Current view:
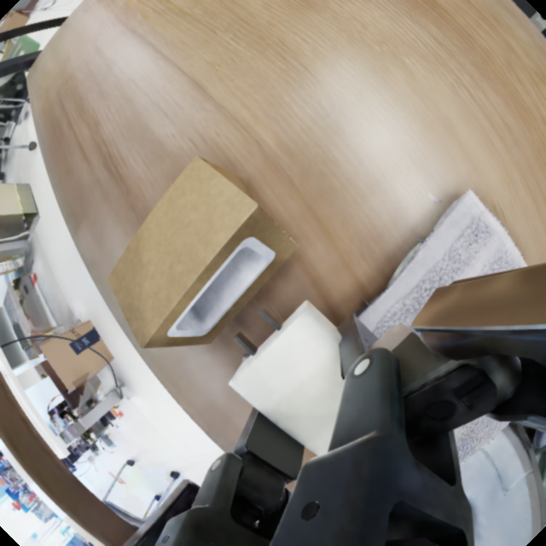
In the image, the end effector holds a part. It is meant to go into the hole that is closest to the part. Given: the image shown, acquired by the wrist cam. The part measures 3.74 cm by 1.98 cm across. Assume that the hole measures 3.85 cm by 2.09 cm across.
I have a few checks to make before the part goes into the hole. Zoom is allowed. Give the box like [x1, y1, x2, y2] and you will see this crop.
[110, 200, 370, 460]
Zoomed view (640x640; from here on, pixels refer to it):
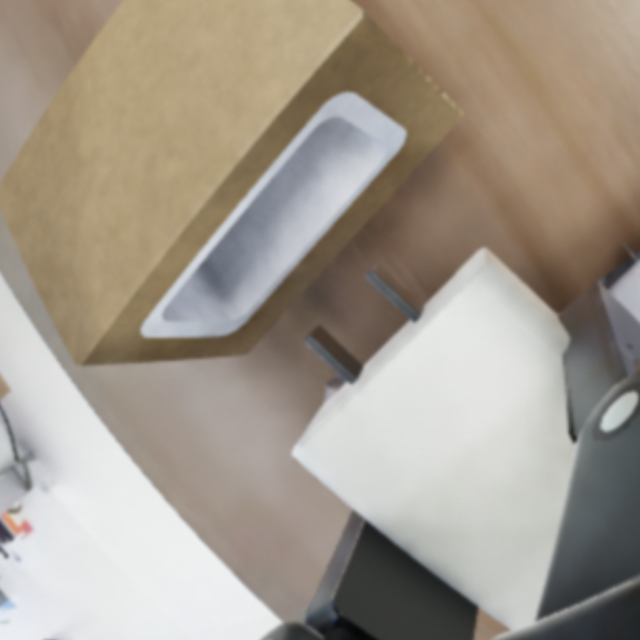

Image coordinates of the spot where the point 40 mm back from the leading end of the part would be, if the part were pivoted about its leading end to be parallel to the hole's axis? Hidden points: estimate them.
[543, 521]

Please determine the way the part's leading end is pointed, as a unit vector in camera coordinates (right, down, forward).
[-0.72, -0.69, 0.07]

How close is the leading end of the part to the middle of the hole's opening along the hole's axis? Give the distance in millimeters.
13.7 mm

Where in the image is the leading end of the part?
[341, 301]

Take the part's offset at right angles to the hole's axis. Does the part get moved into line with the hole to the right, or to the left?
left

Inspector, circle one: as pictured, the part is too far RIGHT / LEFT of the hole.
Right

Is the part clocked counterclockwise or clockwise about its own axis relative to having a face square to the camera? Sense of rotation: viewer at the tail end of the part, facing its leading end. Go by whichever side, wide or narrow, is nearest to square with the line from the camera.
Counterclockwise

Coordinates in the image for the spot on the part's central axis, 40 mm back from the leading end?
[544, 485]

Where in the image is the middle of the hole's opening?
[276, 232]

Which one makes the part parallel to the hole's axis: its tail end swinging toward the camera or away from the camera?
Toward

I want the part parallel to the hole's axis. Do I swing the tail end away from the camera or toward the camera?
Toward

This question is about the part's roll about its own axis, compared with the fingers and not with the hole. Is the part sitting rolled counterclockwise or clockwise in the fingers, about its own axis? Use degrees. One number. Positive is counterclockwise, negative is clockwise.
-9

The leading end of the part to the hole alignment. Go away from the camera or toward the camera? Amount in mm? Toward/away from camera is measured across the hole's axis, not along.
Toward, 1.7 mm

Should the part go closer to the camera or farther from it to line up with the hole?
Closer

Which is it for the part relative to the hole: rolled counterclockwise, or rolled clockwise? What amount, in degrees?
Clockwise, 2°

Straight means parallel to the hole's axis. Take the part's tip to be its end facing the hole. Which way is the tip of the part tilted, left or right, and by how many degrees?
Left, 6 degrees

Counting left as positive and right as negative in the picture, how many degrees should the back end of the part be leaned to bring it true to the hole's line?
6°

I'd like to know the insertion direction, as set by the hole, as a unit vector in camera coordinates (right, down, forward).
[-0.65, -0.65, 0.39]

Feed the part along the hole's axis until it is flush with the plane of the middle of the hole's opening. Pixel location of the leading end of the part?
[283, 233]
